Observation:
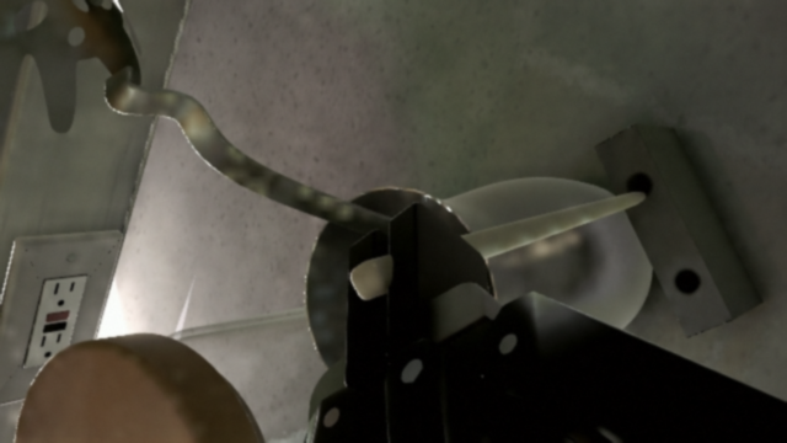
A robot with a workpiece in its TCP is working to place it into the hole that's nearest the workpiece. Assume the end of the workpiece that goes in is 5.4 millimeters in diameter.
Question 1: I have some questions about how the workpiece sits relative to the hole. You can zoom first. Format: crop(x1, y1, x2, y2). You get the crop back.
crop(570, 120, 700, 250)
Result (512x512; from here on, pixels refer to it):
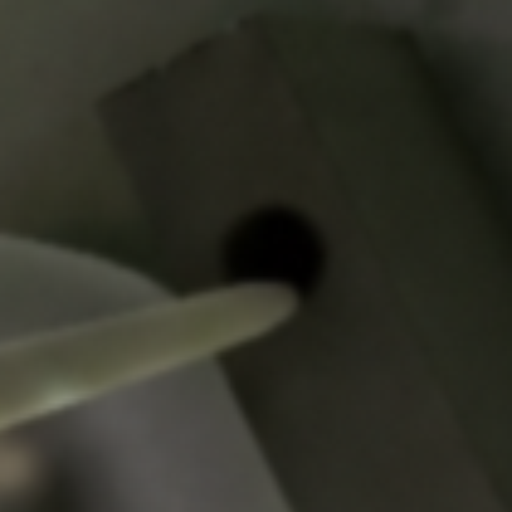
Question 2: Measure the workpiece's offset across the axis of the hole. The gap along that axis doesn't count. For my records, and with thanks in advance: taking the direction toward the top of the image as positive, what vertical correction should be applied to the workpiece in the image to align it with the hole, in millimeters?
+4.4 mm
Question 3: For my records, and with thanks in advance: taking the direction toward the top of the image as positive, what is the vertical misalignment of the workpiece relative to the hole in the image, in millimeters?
-4.4 mm
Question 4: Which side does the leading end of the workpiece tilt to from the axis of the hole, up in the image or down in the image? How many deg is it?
Up, 3°
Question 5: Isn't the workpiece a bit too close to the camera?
Yes
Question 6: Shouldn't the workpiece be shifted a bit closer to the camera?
No
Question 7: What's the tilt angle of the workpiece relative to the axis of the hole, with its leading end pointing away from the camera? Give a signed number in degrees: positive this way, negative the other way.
7
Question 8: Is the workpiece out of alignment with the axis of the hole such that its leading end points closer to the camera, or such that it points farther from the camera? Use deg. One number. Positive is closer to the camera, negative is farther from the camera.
-7
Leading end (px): [287, 298]
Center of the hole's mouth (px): [273, 257]
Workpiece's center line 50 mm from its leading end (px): [169, 334]
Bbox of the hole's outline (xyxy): [228, 210, 319, 303]
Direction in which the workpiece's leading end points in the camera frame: [0.47, -0.09, 0.88]
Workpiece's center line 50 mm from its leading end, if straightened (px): [104, 314]
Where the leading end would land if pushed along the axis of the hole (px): [294, 297]
